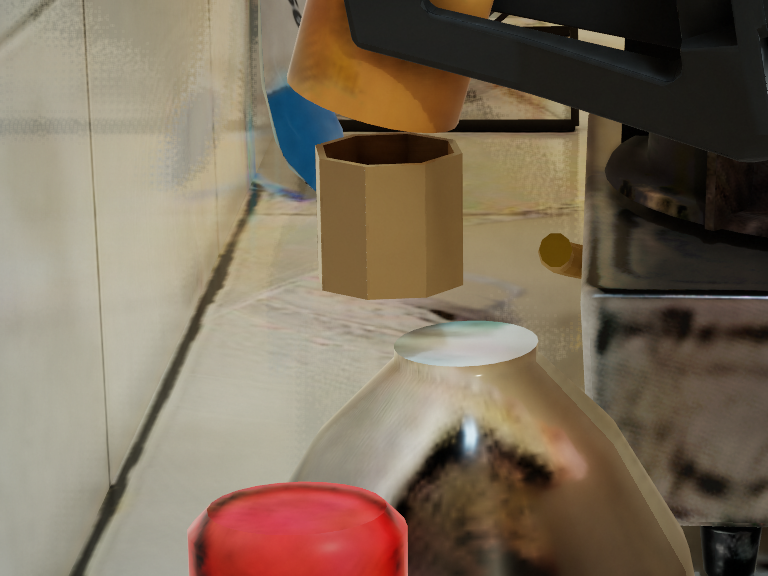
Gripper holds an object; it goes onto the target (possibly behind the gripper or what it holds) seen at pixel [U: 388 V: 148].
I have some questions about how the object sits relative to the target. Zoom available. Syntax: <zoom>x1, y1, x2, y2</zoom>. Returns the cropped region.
<zoom>180, 0, 530, 350</zoom>
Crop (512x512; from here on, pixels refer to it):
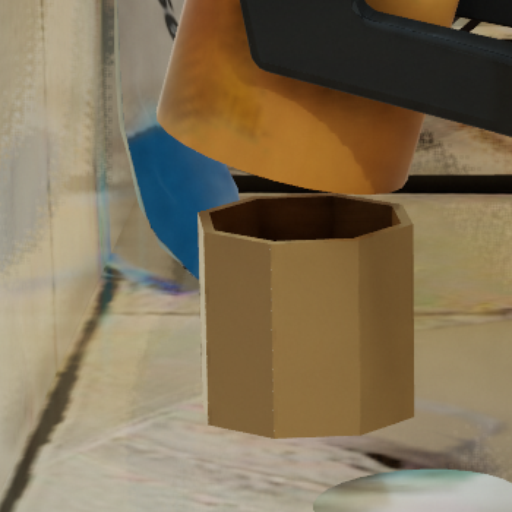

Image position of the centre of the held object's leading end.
[281, 145]

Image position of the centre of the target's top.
[304, 217]

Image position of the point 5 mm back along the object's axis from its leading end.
[292, 109]

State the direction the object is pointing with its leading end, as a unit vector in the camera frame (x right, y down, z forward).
[-0.26, 0.90, 0.34]

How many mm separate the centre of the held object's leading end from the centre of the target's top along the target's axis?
7.6 mm

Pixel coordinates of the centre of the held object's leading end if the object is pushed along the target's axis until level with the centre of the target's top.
[282, 203]

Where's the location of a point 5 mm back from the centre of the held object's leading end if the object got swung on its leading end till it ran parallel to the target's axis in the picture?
[281, 107]

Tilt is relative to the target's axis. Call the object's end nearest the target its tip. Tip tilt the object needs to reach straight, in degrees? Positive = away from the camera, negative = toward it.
-4°

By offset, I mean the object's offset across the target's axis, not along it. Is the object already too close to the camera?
No

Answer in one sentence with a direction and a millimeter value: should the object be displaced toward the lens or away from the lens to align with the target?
It should be displaced 8.3 mm toward the lens.

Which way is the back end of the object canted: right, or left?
It's canted right.

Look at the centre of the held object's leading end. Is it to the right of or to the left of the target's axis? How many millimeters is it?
2.8 mm left

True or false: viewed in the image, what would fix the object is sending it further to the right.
True

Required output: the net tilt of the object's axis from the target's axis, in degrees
17
